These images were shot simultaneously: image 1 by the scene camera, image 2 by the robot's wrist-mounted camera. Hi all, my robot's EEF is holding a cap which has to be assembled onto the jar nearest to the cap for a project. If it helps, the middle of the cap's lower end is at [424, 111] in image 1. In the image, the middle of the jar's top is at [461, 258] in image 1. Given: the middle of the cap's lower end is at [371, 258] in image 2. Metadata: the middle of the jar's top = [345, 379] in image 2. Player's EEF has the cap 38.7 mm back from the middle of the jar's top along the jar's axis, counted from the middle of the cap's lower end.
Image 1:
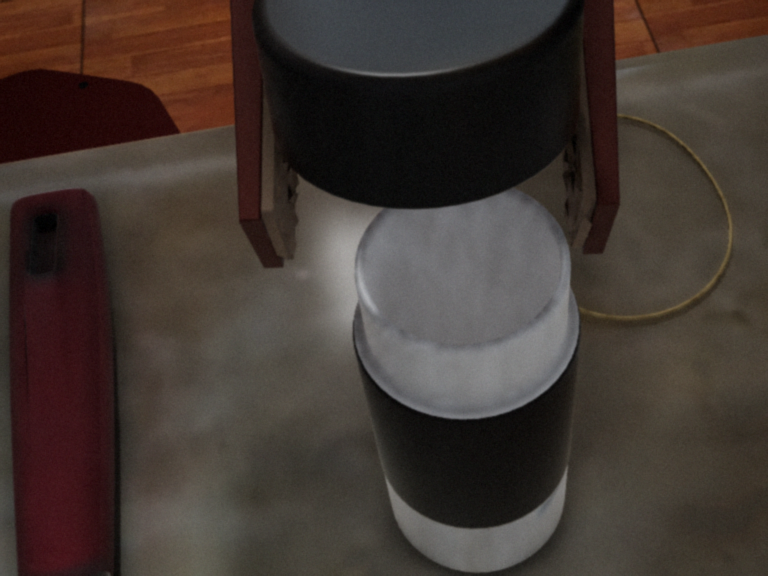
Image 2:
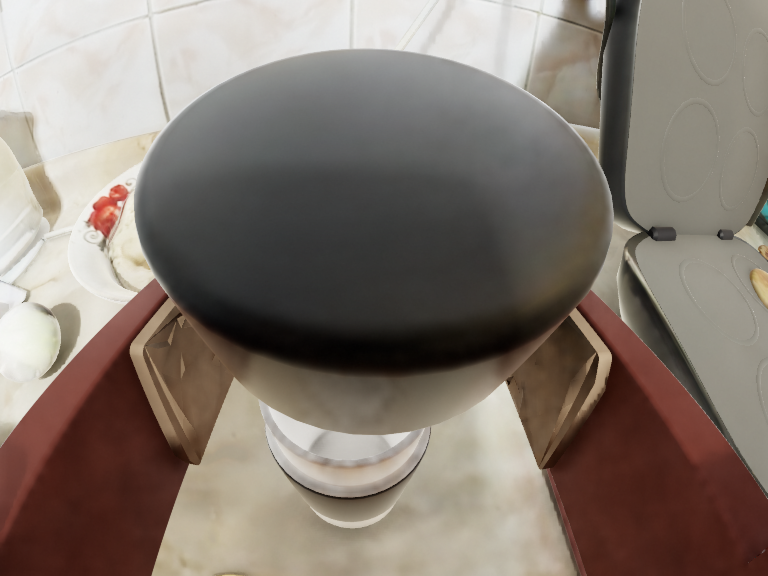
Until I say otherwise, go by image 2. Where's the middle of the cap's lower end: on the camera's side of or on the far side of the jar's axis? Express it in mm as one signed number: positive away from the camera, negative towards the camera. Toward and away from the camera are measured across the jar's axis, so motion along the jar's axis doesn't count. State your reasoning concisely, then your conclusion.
Image 2: leading end at [371, 258], jar at [345, 379]
Image 1: leading end at [424, 111], jar at [461, 258]
Let g be the gap along the axis, d the offset away from image 2's camera, and s the offset to the right in image 2
s ≈ 4.8 mm
In image 2 it looks 16.9 mm out along the axis: 0.49 g + 0.87 d - 0.05 s = 16.9
In image 1 it looks 24.6 mm out along the axis: 0.6 g - 0.8 d - 0.04 s = 24.6
Solving: g = 38.6 mm, d = -2.0 mm
=> -2.0

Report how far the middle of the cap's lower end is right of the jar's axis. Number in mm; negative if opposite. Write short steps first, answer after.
Leading end at [371, 258], jar at [345, 379]
Gap along the axis ≈ 38.7 mm
Pushed straight on, it lands at [366, 387]
Its miss has a component of 21.0 px right
Scale that way ≈ 4.37 px/mm
Offset = 21.0 / 4.37 = 4.8 mm
=> +4.8

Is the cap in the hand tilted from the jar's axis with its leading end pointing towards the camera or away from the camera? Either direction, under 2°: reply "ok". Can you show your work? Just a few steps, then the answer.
If it were straight, the cap would be seen about 49° from end-on
It's seen about 39° from end-on
Its rear end leans 49 - 39 = 10° towards the camera, so its leading end points away from the camera
=> away

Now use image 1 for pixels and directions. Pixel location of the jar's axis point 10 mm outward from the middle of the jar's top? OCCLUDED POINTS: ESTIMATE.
[460, 226]

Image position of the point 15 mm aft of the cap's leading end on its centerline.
[418, 31]

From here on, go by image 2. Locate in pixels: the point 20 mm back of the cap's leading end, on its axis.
[377, 139]

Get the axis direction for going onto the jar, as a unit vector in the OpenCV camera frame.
[-0.05, 0.69, 0.72]

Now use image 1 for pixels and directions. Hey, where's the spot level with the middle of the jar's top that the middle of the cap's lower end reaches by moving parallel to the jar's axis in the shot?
[435, 252]

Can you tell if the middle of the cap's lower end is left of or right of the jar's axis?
left

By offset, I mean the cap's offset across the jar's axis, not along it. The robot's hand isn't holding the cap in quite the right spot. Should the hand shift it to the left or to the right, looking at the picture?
It should shift it to the right.
